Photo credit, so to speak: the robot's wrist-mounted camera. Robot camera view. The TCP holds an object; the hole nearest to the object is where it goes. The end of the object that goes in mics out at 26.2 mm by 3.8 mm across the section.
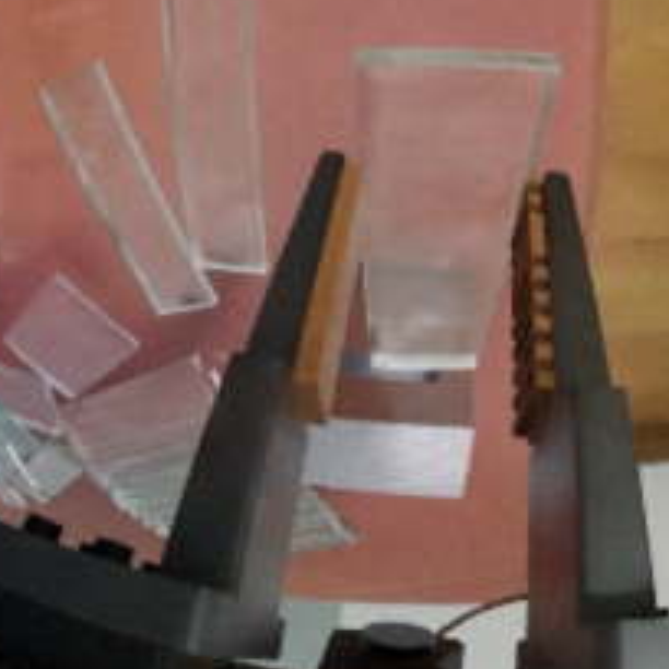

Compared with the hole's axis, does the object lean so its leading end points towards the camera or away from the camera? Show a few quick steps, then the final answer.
If it were straight, the object would be seen about 45° from end-on
It's seen about 24° from end-on
Its tail end leans 45 - 24 = 21° towards the camera, so its leading end points away from the camera
So: Away
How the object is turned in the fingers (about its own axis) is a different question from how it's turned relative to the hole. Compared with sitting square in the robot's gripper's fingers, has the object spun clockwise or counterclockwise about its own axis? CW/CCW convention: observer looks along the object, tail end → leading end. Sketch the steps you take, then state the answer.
Across its leading end, its midline runs from [371, 361] to [474, 361]
Square in the fingers, that would run from [372, 357] to [474, 366]
So it's rolled about 6° counterclockwise
So: Counterclockwise
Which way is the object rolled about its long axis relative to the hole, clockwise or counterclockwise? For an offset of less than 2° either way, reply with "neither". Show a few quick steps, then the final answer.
Across its leading end, its midline runs from [371, 361] to [474, 361]
Matched to the hole, that would run from [372, 357] to [475, 365]
So it's rolled about 5° counterclockwise
So: Counterclockwise
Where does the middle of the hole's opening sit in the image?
[379, 365]
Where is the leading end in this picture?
[423, 362]
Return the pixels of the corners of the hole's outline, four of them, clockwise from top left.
[321, 347], [441, 357], [440, 383], [315, 372]
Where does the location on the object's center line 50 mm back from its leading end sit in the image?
[434, 250]
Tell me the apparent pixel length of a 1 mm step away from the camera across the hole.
2.7
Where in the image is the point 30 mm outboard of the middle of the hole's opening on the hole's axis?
[379, 271]
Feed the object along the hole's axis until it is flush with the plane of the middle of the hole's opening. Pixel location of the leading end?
[422, 370]
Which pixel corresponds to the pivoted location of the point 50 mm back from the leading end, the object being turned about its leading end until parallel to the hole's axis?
[435, 185]
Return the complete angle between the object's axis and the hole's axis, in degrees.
21°
